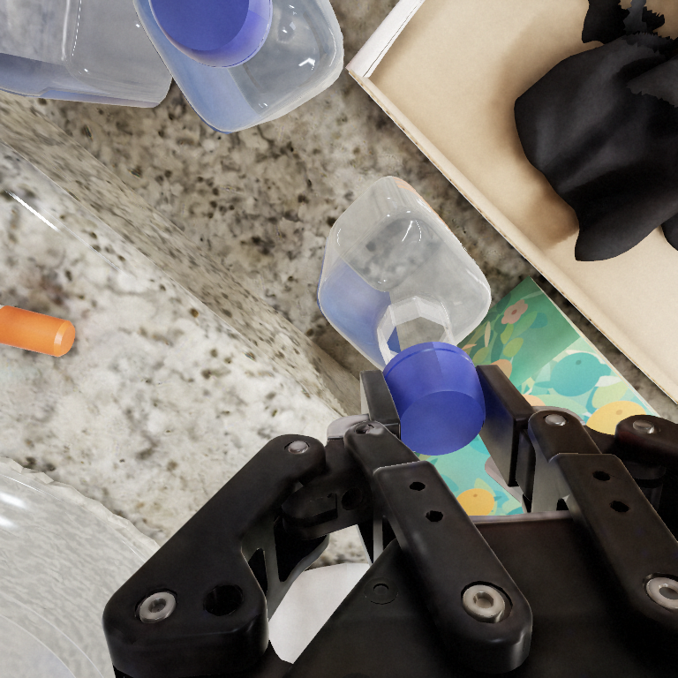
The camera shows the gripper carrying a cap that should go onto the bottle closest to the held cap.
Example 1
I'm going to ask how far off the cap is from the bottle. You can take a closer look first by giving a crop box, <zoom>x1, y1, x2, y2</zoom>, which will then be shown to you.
<zoom>370, 290, 540, 460</zoom>
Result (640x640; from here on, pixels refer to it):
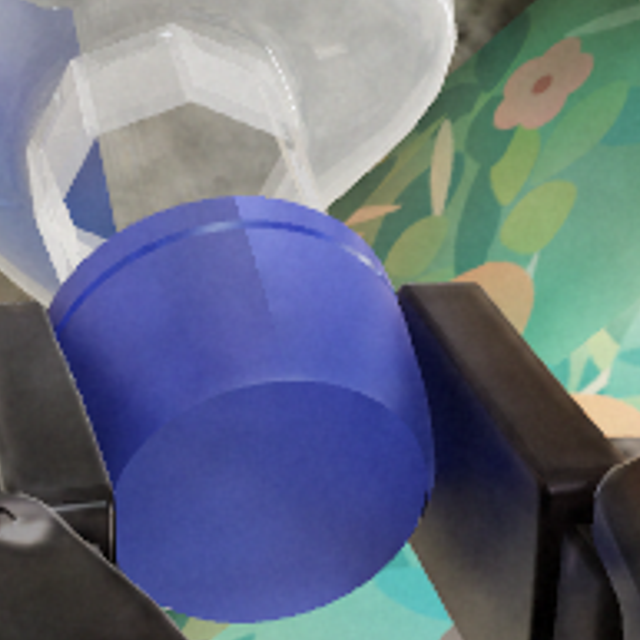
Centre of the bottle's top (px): [182, 223]
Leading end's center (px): [213, 341]
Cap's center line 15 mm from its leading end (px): [250, 452]
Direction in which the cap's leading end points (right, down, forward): [-0.06, -0.53, 0.85]
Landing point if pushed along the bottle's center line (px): [203, 306]
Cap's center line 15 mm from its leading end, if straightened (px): [238, 428]
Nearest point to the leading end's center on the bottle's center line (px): [192, 256]
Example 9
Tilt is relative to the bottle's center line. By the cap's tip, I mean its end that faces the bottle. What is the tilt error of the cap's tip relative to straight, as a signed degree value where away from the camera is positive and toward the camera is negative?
-10°
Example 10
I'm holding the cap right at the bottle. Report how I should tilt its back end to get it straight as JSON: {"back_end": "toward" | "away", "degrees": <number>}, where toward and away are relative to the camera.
{"back_end": "toward", "degrees": 10}
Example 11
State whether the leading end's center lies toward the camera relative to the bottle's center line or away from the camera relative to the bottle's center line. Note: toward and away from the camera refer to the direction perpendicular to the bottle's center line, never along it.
Away
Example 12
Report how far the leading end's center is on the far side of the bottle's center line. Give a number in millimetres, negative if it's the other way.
9
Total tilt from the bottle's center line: 10°
